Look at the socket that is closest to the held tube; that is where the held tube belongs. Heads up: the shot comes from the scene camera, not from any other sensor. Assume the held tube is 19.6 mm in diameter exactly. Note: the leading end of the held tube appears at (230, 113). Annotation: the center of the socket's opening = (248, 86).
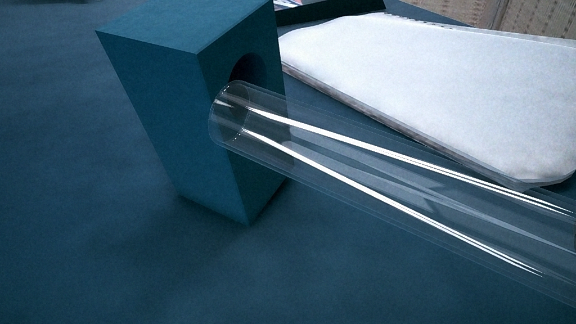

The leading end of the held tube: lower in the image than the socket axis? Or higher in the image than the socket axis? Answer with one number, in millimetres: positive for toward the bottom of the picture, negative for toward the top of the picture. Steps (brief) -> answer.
Leading end at (230, 113), socket at (248, 86)
Gap along the axis ≈ 0.8 mm
Pushed straight in, it lands at (228, 112)
Its miss has a component of 30.0 px toward the bottom of the picture
Scale that way ≈ 3.41 px/mm
Offset = 30.0 / 3.41 = 8.8 mm
Answer: 8.8
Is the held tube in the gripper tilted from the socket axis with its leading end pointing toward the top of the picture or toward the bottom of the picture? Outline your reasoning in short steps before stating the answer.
Leading end at (230, 113)
50 mm back along its center line: (397, 181)
If it were straight, that would be at (402, 166)
The difference has a component of 16.4 px toward the bottom of the picture
At about 4.29 px/mm, that's 16.4 / 4.29 = 3.8 mm
Its tail end leans asin(3.8 / 50) = 4° that way, so its leading end points toward the top of the picture
Answer: up
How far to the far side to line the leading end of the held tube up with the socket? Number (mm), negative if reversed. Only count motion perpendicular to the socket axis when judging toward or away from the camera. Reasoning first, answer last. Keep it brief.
Leading end at (230, 113), socket at (248, 86)
Gap along the axis ≈ 0.8 mm
Pushed straight in, it lands at (228, 112)
Its miss has a component of 13.1 px to the near side
Scale that way ≈ 1.97 px/mm
Offset = 13.1 / 1.97 = 6.6 mm
Answer: 6.6
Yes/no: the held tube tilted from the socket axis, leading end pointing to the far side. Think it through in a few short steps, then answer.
Leading end at (230, 113)
50 mm back along its center line: (397, 181)
If it were straight, that would be at (402, 166)
The difference has a component of 1.2 px to the far side
At about 0.68 px/mm, that's 1.2 / 0.68 = 1.8 mm
Its tail end leans asin(1.8 / 50) = 2° that way, so its leading end points to the near side
Answer: no
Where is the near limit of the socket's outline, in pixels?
(228, 79)
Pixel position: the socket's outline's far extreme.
(264, 92)
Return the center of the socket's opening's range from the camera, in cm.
11.1 cm
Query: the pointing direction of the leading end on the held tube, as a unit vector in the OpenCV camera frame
[-0.85, -0.37, 0.37]
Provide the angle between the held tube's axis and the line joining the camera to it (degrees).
57
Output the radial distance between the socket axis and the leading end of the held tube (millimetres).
11.0
